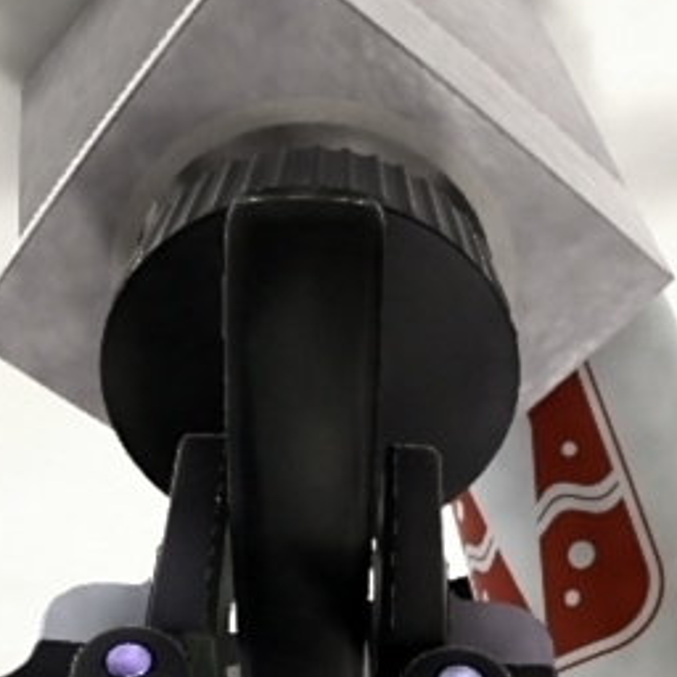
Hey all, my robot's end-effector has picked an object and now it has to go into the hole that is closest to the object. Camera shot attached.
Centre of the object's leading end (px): (312, 322)
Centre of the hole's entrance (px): (312, 291)
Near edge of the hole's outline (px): (326, 122)
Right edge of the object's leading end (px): (497, 335)
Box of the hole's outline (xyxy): [134, 123, 492, 431]
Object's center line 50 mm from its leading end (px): (303, 506)
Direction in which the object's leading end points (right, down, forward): [-0.02, -0.48, 0.88]
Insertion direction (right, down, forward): [0.00, -0.53, 0.85]
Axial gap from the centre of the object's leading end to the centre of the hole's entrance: 19 mm
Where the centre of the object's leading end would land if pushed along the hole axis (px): (316, 270)
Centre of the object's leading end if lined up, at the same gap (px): (308, 345)
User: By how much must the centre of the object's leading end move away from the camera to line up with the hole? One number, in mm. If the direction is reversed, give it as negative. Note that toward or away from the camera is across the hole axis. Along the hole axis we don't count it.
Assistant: 5
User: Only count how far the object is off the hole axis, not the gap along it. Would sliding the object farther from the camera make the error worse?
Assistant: No
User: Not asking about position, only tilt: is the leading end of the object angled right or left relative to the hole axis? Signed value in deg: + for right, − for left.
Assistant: -1
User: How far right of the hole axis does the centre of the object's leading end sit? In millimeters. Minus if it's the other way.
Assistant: 0
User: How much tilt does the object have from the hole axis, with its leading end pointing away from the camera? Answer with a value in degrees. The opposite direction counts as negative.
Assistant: 3
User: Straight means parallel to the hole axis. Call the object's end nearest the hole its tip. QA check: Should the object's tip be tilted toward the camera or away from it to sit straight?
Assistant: The tip should be tilted 3° toward the camera.
